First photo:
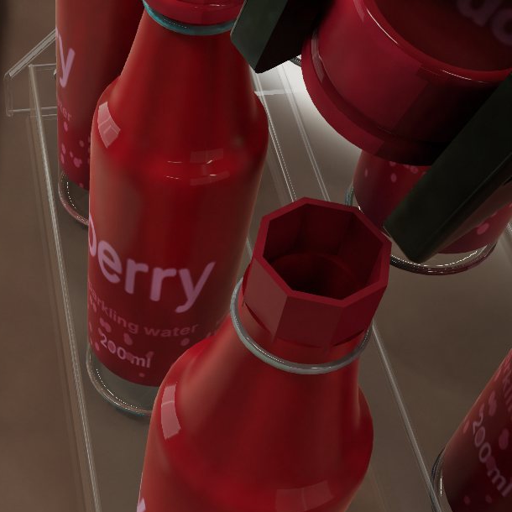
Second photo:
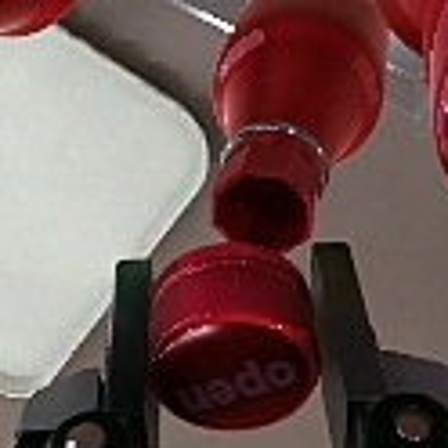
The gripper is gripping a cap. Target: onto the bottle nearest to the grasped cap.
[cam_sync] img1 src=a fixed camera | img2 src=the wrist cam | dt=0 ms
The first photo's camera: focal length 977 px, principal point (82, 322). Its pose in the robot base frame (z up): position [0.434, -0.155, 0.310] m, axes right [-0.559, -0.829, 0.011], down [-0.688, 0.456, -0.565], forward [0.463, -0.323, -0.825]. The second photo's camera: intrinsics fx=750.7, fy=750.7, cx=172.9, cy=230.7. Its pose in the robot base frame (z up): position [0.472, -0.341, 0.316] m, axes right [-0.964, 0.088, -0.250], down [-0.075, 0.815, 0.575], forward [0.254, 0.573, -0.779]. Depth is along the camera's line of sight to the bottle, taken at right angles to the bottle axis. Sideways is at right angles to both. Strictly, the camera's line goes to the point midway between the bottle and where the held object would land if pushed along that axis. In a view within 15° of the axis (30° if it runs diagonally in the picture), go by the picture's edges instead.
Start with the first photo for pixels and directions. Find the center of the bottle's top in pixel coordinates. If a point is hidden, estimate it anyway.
(323, 250)
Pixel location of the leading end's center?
(400, 77)
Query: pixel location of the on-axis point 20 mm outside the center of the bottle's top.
(351, 168)
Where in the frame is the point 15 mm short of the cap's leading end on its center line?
(452, 4)
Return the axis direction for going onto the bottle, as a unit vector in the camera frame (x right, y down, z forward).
[-0.01, 0.56, 0.83]
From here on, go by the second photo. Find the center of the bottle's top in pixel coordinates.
(261, 214)
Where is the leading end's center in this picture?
(229, 308)
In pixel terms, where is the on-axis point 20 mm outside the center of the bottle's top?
(245, 270)
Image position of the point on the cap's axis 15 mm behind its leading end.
(233, 369)
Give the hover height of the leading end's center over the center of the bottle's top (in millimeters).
36.1 mm
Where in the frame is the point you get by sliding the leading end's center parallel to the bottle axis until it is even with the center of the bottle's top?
(261, 198)
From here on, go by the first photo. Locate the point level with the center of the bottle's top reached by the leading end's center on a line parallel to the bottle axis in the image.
(341, 240)
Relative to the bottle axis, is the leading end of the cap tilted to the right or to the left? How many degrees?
left, 11.1°
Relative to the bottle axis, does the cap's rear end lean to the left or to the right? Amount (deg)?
right, 11.1°
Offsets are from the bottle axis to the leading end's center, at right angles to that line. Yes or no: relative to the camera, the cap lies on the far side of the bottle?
Yes
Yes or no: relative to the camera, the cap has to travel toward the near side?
Yes
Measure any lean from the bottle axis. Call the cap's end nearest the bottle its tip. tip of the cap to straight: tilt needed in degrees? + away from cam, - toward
-7.4°
